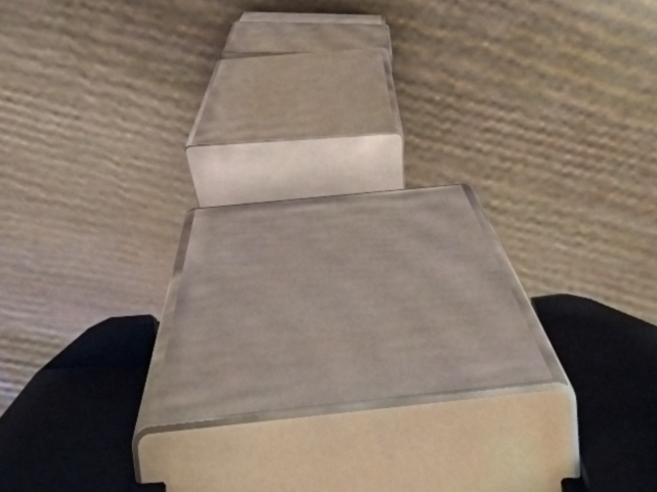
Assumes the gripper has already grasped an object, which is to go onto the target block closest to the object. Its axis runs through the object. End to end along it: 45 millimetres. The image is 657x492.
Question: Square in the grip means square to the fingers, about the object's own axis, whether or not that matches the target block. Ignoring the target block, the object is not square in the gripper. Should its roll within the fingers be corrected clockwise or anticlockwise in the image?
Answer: Clockwise

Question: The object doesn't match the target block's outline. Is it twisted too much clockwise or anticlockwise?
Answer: anticlockwise

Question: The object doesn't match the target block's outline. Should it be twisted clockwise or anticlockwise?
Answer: clockwise

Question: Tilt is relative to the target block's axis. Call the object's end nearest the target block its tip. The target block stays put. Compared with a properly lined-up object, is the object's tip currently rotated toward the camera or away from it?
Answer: The tip is rotated 7.8° away from the camera.

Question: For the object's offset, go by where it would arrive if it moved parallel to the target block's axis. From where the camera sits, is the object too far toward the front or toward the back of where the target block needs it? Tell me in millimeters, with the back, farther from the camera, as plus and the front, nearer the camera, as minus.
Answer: -7.3 mm

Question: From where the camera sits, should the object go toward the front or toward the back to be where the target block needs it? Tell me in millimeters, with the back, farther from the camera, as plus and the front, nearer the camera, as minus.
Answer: +7.3 mm

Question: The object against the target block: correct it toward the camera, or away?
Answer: away

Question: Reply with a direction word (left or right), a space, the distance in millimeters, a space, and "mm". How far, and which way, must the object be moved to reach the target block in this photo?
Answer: left 6.0 mm

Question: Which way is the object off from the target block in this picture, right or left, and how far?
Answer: Right, 6.0 mm
